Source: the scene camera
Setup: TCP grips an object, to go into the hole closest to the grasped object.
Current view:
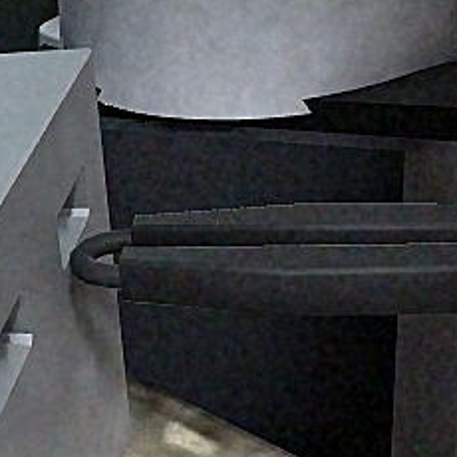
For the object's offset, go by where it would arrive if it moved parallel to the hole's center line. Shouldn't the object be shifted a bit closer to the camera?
No
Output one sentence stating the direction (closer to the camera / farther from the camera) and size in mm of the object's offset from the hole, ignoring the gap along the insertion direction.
The object is 7.4 mm closer to the camera.
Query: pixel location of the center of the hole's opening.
(73, 216)
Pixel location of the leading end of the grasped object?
(69, 257)
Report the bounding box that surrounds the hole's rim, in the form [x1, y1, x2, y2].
[56, 163, 89, 273]
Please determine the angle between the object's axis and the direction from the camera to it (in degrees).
75°
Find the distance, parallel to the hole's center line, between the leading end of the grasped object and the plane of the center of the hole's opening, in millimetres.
1.1 mm
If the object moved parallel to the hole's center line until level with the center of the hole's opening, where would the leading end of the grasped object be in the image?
(62, 257)
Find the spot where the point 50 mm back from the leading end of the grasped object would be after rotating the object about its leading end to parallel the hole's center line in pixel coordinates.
(405, 264)
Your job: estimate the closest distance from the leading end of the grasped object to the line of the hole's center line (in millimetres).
10.2 mm
